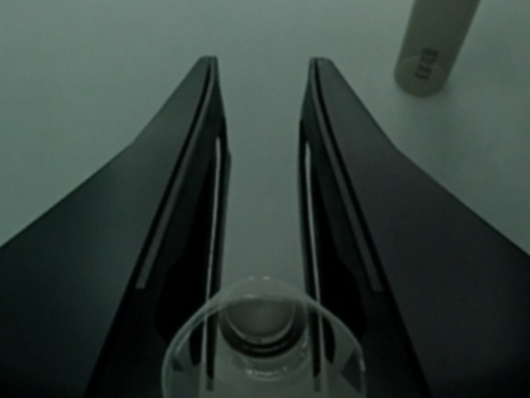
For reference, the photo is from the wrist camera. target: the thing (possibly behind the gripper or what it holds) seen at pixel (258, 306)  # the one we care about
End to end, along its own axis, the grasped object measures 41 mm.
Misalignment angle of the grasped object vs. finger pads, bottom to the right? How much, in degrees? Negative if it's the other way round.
-1
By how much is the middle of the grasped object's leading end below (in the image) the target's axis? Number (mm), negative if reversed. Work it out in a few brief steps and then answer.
Bottom at (261, 336), target at (258, 306)
Gap along the axis ≈ 6.7 mm
Pushed straight on, it lands at (262, 339)
Its miss has a component of 32.4 px toward the bottom of the picture
Scale that way ≈ 4.56 px/mm
Offset = 32.4 / 4.56 = 7.1 mm
Answer: 7.1
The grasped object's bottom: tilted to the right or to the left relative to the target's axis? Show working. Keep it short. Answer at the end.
Bottom at (261, 336)
30 mm back along its center line: (263, 367)
If it were straight, that would be at (254, 318)
The difference has a component of 9.5 px to the right
At about 7.75 px/mm, that's 9.5 / 7.75 = 1.2 mm
Its tail end leans asin(1.2 / 30) = 2° that way, so its bottom points to the left
Answer: Left
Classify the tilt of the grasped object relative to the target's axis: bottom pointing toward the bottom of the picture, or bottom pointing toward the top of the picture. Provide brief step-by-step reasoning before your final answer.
Bottom at (261, 336)
30 mm back along its center line: (263, 367)
If it were straight, that would be at (254, 318)
The difference has a component of 48.7 px toward the bottom of the picture
At about 6.84 px/mm, that's 48.7 / 6.84 = 7.1 mm
Its tail end leans asin(7.1 / 30) = 14° that way, so its bottom points toward the top of the picture
Answer: Up
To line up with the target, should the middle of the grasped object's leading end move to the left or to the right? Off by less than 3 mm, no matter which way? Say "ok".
ok
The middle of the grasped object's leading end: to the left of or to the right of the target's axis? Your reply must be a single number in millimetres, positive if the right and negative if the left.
0.8
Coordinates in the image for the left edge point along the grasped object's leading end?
(195, 333)
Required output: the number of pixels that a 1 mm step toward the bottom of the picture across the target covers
4.5
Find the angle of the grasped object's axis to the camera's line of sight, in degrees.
9
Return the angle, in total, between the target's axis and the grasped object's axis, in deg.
14
